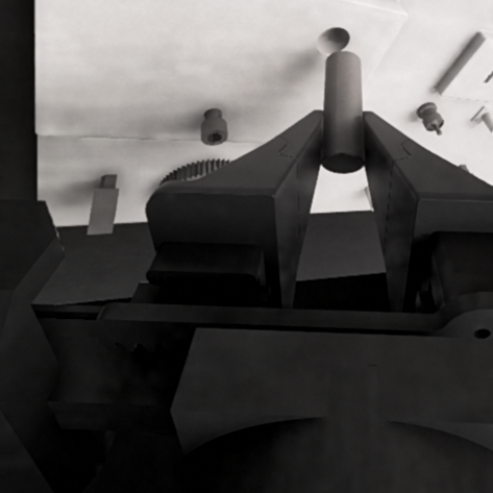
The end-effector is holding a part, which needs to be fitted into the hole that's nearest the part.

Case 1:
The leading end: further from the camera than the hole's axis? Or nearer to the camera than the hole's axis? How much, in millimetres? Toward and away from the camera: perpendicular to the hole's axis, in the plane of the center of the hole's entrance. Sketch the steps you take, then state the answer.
Leading end at (343, 61), hole at (333, 41)
Gap along the axis ≈ 17.3 mm
Pushed straight in, it lands at (333, 37)
Its miss has a component of 3.5 px nearer to the camera
Scale that way ≈ 1.49 px/mm
Offset = 3.5 / 1.49 = 2.3 mm
Answer: 2.3 mm nearer
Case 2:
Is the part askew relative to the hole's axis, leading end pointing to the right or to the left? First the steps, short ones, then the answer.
Leading end at (343, 61)
30 mm back along its center line: (342, 119)
If it were straight, that would be at (364, 113)
The difference has a component of 22.4 px to the left
At about 2.53 px/mm, that's 22.4 / 2.53 = 8.9 mm
Its back end leans asin(8.9 / 30) = 17° that way, so its leading end points to the right
Answer: Right
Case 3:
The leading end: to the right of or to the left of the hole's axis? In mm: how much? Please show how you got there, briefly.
Leading end at (343, 61), hole at (333, 41)
Gap along the axis ≈ 17.3 mm
Pushed straight in, it lands at (333, 37)
Its miss has a component of 1.5 px to the right
Scale that way ≈ 2.07 px/mm
Offset = 1.5 / 2.07 = 0.7 mm
Answer: 0.7 mm right
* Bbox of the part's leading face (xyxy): [325, 49, 361, 73]
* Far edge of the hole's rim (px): (337, 52)
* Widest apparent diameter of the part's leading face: 36 px
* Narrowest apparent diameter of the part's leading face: 23 px
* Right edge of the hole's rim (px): (349, 34)
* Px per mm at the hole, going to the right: 2.1
